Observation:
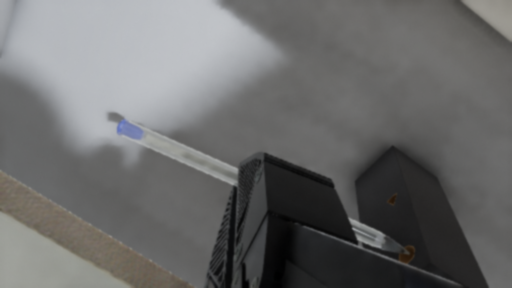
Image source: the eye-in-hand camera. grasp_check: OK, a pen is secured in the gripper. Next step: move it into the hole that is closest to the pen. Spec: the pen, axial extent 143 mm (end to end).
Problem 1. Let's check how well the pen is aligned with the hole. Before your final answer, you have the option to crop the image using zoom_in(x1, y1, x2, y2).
zoom_in(350, 168, 470, 288)
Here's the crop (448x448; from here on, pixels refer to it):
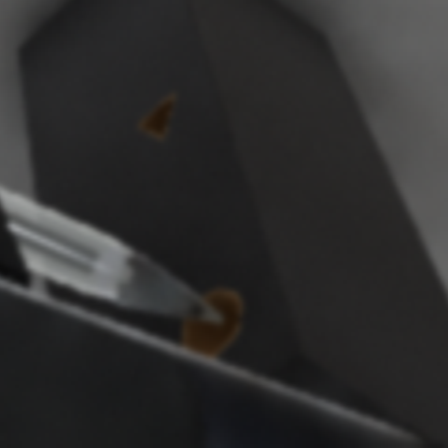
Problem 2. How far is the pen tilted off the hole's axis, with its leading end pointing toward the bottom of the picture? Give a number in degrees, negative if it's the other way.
-10
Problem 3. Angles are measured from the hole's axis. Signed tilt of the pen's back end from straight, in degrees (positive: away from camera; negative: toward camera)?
+7°
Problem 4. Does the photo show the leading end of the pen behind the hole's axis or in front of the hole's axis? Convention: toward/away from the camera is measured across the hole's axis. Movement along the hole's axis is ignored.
in front
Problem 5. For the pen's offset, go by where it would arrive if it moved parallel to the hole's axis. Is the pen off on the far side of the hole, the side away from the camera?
No
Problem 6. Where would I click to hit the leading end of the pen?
(220,319)
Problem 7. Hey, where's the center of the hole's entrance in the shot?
(211,324)
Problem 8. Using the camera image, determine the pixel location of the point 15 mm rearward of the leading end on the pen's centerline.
(110,270)
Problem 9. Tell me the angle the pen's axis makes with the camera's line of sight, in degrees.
62
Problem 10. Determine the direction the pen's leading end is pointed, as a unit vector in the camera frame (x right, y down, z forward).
[0.91, 0.41, 0.03]
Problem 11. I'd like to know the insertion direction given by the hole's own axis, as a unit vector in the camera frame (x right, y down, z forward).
[0.82, 0.56, 0.15]
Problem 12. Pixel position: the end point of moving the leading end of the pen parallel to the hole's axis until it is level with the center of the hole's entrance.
(233,328)
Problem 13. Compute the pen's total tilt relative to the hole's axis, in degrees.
12
